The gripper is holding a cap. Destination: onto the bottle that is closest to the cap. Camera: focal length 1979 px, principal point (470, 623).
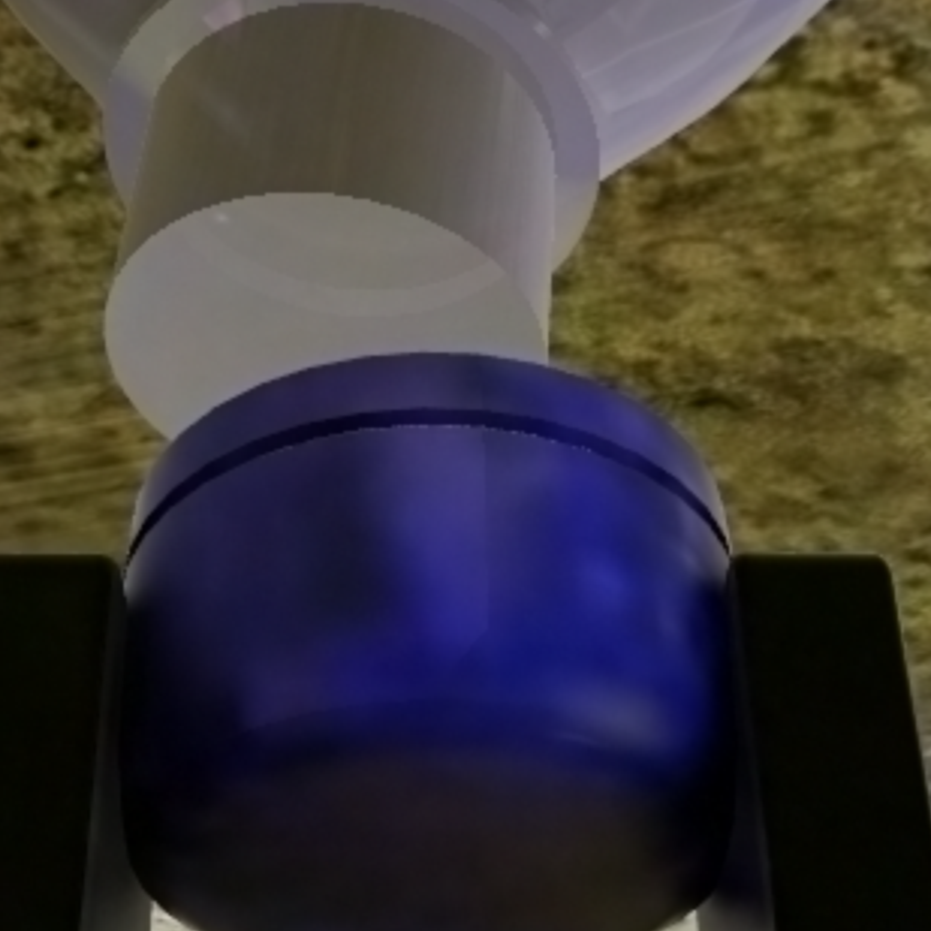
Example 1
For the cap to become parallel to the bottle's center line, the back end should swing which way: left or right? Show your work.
Leading end at (429, 549)
10 mm back along its center line: (431, 713)
If it were straight, that would be at (414, 710)
The difference has a component of 17.2 px right
At about 20.34 px/mm, that's 17.2 / 20.34 = 0.8 mm
Its back end leans asin(0.8 / 10) = 5° that way, so its leading end points left
=> Left
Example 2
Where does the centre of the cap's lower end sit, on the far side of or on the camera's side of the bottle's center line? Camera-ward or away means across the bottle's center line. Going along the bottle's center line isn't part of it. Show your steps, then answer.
Leading end at (429, 549), bottle at (325, 360)
Gap along the axis ≈ 16.7 mm
Pushed straight on, it lands at (451, 317)
Its miss has a component of 58.5 px towards the camera
Scale that way ≈ 12.0 px/mm
Offset = 58.5 / 12.0 = 4.9 mm
=> Camera's side
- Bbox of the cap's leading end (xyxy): [132, 351, 725, 704]
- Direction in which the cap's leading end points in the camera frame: [-0.02, -0.83, 0.56]
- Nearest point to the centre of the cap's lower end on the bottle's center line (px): (292, 588)
